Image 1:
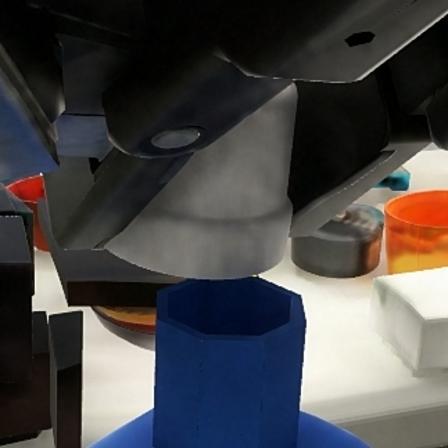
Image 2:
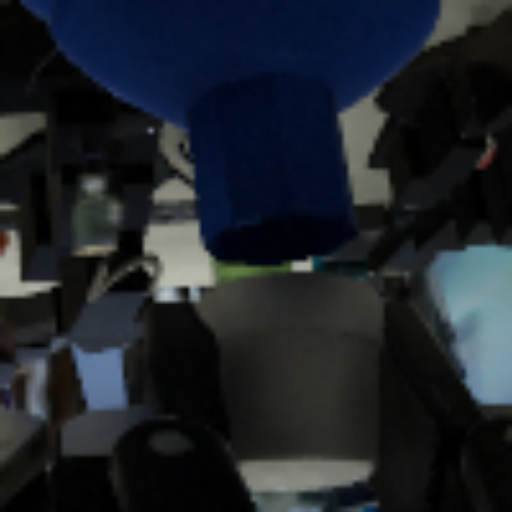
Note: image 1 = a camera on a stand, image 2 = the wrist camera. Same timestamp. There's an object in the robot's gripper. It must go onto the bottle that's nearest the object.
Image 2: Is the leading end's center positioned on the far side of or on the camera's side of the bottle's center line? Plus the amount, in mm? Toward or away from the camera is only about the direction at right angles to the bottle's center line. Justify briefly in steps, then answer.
Image 2: leading end at [286, 305], bottle at [281, 240]
Image 1: leading end at [189, 238], bottle at [231, 306]
Let g be the gap along the axis, d the offset away from image 2's camera, and s the offset to the right in image 2
s ≈ -0.5 mm
In image 2 it looks 8.6 mm out along the axis: 0.94 g + 0.33 d = 8.6
In image 1 it looks -5.9 mm across the axis (right is positive): -0.61 d - 0.79 s = -5.9
Solving: g = 5.5 mm, d = 10.3 mm
Final answer: 10.3 mm to the far side
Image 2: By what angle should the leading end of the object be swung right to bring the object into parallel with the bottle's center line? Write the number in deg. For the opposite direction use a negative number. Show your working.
Leading end at [286, 305]
20 mm back along its center line: [293, 453]
If it were straight, that would be at [305, 453]
The difference has a component of 12.0 px left
At about 7.77 px/mm, that's 12.0 / 7.77 = 1.5 mm
Its rear end leans asin(1.5 / 20) = 4° that way, so its leading end points right
Final answer: -4
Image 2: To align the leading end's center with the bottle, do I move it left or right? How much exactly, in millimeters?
0.5 mm right
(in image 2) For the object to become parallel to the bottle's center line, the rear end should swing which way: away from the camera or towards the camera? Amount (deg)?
3° away
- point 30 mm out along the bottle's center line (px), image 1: [243, 79]
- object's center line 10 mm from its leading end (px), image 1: [200, 167]
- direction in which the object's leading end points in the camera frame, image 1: [-0.18, 0.90, 0.40]
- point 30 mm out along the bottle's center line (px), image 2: [312, 474]
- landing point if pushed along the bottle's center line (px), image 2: [281, 266]
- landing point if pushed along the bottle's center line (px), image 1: [188, 276]
